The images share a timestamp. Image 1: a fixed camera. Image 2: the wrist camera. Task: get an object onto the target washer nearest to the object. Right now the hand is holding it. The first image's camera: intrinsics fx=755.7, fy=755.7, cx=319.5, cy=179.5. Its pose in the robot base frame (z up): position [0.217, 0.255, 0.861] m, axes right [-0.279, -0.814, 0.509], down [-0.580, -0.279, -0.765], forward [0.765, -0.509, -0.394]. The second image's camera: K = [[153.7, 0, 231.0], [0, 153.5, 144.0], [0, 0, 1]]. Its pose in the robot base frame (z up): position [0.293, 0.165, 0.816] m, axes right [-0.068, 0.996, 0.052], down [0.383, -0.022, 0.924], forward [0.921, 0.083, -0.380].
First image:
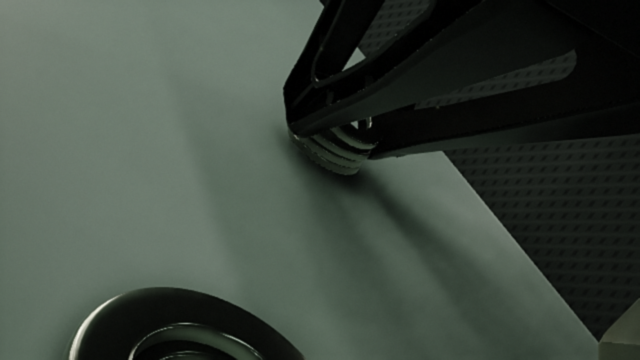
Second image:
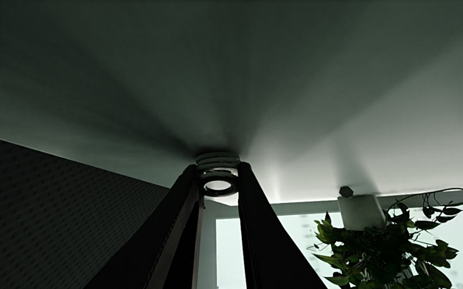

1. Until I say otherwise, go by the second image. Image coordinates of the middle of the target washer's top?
(218, 173)
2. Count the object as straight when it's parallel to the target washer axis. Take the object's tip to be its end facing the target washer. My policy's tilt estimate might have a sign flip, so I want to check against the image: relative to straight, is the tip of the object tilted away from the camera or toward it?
The tip is tilted away from the camera.
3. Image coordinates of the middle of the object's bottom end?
(218, 183)
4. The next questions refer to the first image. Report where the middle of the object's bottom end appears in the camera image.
(348, 114)
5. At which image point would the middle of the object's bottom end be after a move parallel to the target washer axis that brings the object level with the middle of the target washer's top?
(338, 130)
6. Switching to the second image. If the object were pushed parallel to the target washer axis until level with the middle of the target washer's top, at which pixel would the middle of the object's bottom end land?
(218, 172)
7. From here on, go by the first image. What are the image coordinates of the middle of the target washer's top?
(337, 128)
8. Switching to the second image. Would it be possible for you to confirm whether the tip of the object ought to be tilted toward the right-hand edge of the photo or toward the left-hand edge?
It ought to be tilted toward the left-hand edge.
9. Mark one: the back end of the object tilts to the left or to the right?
left
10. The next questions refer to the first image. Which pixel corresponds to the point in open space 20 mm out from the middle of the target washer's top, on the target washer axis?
(383, 58)
